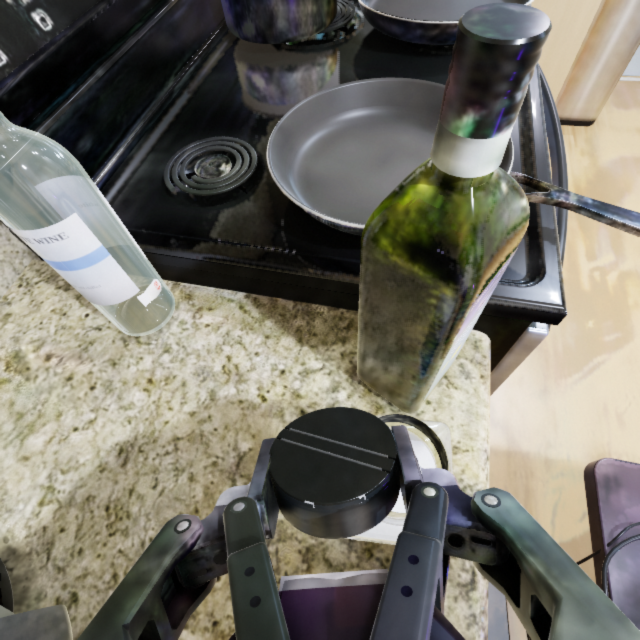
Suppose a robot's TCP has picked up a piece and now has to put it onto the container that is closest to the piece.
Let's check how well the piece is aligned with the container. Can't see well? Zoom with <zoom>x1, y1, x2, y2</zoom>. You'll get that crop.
<zoom>130, 260, 510, 640</zoom>
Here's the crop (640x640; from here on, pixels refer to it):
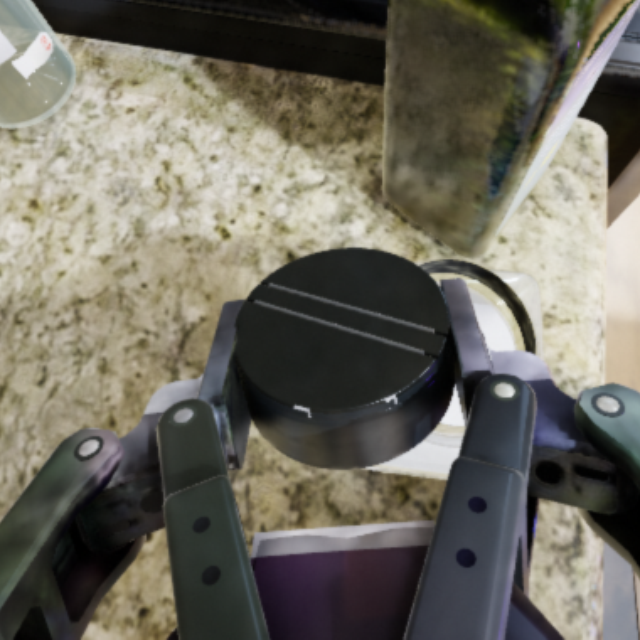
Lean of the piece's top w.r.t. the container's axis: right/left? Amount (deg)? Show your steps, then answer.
Lower end at (349, 371)
20 mm back along its center line: (339, 315)
If it were straight, that would be at (346, 359)
The difference has a component of 6.6 px left
At about 4.04 px/mm, that's 6.6 / 4.04 = 1.6 mm
Its top leans asin(1.6 / 20) = 5° that way, so its lower end points right
Final answer: 5 degrees left
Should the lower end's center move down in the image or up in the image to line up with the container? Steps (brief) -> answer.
Lower end at (349, 371), container at (454, 337)
Gap along the axis ≈ 22.1 mm
Pushed straight on, it lands at (351, 382)
Its miss has a component of 44.3 px down in the image
Scale that way ≈ 3.56 px/mm
Offset = 44.3 / 3.56 = 12.4 mm
Final answer: up
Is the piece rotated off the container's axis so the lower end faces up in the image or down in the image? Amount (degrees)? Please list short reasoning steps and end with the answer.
Lower end at (349, 371)
20 mm back along its center line: (339, 315)
If it were straight, that would be at (346, 359)
The difference has a component of 47.4 px up in the image
At about 4.25 px/mm, that's 47.4 / 4.25 = 11.2 mm
Its top leans asin(11.2 / 20) = 34° that way, so its lower end points down in the image
Final answer: 34 degrees down
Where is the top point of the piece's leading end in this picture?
(353, 297)
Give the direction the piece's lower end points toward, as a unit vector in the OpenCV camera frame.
[0.14, 0.90, 0.41]
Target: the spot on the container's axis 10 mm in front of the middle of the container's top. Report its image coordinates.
(458, 330)
